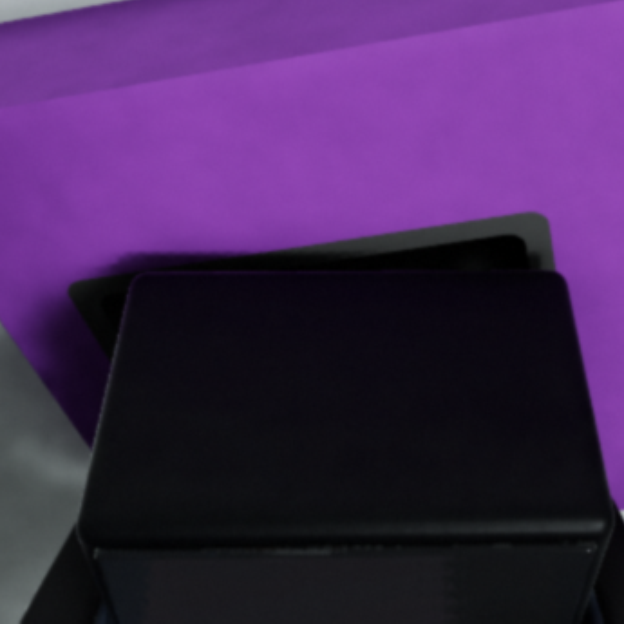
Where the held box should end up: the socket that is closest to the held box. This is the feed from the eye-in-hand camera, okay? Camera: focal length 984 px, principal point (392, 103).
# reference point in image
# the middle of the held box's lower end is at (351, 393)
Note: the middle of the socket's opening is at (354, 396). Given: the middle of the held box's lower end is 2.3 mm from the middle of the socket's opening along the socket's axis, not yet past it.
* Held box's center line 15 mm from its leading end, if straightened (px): (350, 506)
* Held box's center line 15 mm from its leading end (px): (350, 507)
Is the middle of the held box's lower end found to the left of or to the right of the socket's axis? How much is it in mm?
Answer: 0.4 mm left
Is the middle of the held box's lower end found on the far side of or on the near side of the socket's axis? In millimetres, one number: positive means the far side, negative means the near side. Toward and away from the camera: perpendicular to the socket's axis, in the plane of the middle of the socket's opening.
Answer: -4.1
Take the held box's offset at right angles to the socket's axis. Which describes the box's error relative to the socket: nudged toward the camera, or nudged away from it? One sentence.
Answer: It's nudged toward the camera.
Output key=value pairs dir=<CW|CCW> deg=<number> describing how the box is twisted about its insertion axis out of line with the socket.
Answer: dir=CW deg=12
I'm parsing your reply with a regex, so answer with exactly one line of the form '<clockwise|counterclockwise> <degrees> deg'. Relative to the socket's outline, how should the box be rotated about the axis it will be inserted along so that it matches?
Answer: counterclockwise 12 deg
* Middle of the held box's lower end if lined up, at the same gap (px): (354, 412)
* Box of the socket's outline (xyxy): [95, 231, 564, 519]
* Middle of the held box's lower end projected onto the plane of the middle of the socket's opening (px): (351, 378)
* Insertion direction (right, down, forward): [-0.02, -0.63, 0.78]
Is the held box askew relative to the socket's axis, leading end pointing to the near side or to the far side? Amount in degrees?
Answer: 1° to the near side
